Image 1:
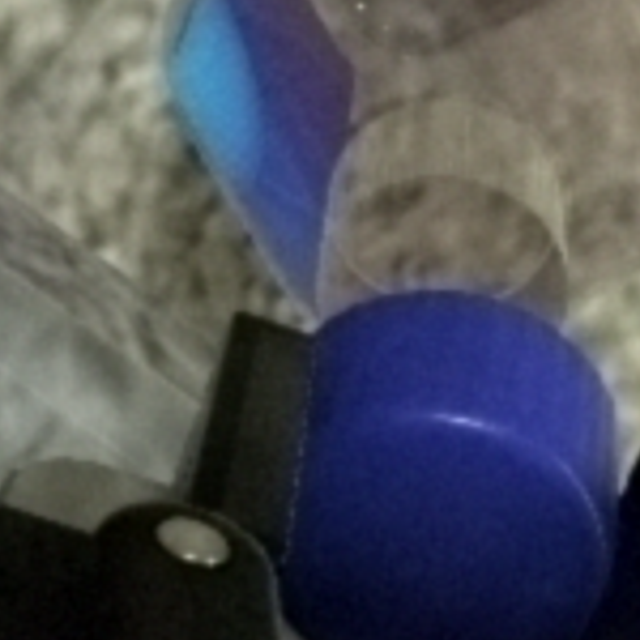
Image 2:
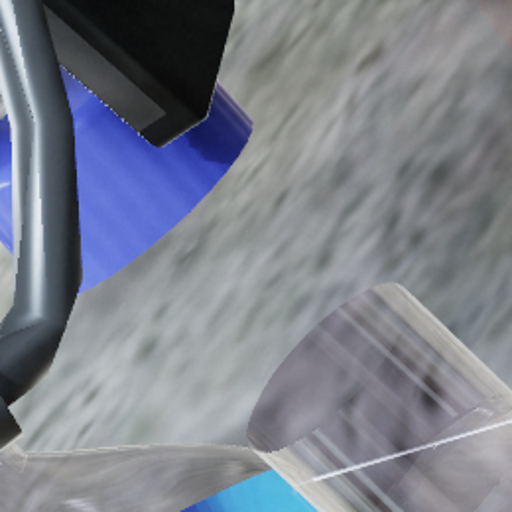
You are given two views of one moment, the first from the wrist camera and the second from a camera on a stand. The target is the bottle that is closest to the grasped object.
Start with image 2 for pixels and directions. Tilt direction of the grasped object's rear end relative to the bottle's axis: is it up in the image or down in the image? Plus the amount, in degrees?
5 degrees up
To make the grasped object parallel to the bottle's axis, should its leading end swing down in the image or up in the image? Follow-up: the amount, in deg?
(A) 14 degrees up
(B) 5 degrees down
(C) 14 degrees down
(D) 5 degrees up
D
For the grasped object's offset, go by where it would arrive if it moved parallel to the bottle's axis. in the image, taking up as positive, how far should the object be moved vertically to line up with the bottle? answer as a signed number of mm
+0.7 mm
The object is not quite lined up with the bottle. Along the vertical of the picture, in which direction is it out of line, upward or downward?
Downward
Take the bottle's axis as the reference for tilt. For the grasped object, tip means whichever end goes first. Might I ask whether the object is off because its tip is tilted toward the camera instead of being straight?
Yes
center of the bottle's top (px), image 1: [440, 291]
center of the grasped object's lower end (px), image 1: [443, 437]
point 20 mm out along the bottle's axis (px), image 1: [437, 389]
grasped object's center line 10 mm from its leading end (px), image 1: [435, 510]
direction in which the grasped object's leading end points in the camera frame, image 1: [0.16, -0.41, 0.90]
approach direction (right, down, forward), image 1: [0.11, -0.31, 0.94]
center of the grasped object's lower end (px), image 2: [149, 207]
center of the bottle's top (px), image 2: [327, 366]
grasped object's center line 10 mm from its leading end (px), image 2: [92, 143]
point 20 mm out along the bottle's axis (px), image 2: [208, 254]
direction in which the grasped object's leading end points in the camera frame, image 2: [0.65, 0.73, 0.22]
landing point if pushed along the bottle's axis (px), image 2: [323, 371]
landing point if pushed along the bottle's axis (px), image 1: [447, 289]
